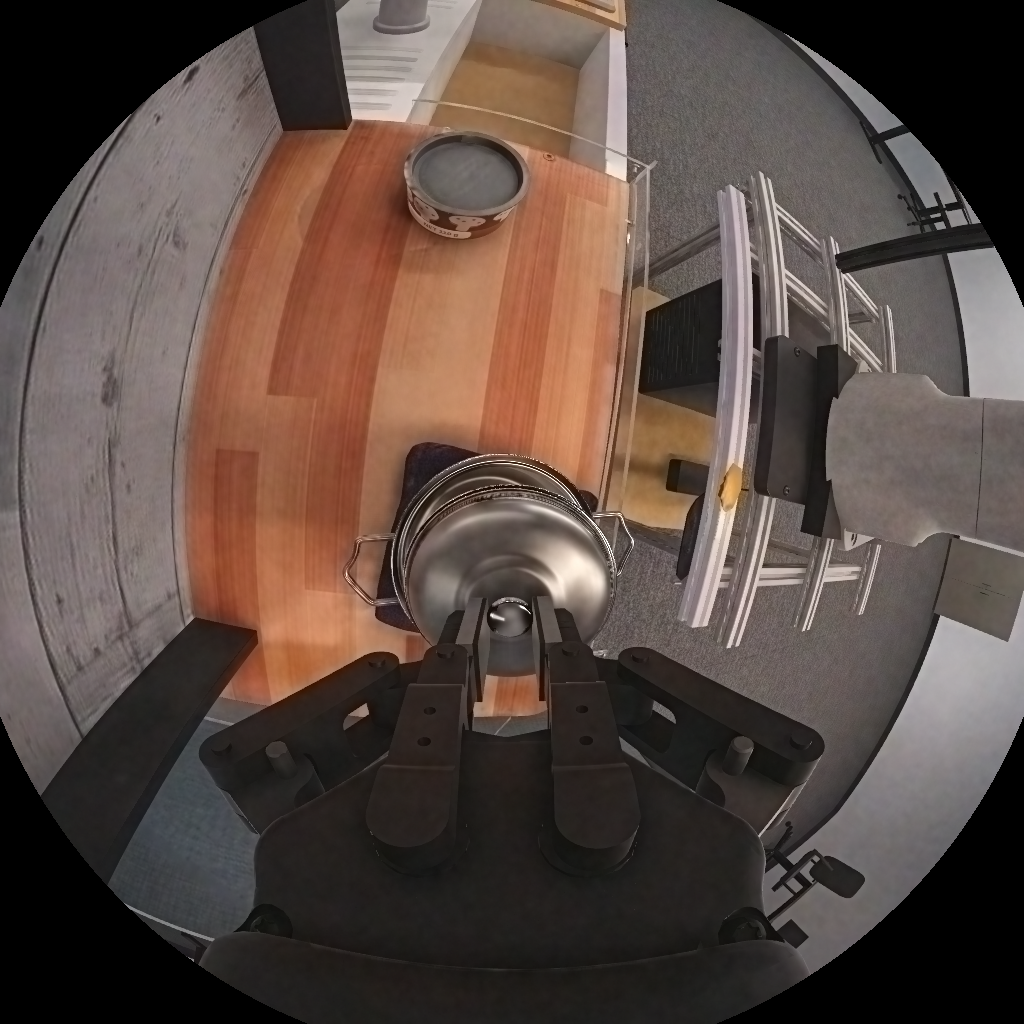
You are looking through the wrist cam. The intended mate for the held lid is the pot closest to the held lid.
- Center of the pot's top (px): (500, 562)
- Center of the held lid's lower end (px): (509, 591)
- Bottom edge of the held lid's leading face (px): (510, 675)
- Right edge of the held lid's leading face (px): (616, 591)
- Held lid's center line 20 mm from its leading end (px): (509, 616)
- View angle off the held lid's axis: 27°
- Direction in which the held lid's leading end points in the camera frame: [-0.01, -0.26, 0.96]
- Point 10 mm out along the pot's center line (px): (505, 569)
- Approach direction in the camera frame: [-0.27, -0.17, 0.95]
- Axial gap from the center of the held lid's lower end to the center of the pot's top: 18 mm
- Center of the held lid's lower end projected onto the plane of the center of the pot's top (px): (499, 577)
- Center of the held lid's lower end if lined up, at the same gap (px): (510, 575)
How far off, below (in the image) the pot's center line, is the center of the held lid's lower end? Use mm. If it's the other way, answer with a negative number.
+7
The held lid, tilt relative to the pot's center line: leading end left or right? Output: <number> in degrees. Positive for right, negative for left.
+15
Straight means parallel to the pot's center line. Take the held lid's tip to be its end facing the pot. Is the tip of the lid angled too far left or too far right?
Too far right
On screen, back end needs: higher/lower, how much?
Higher, 5°
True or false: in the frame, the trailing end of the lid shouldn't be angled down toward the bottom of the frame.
True
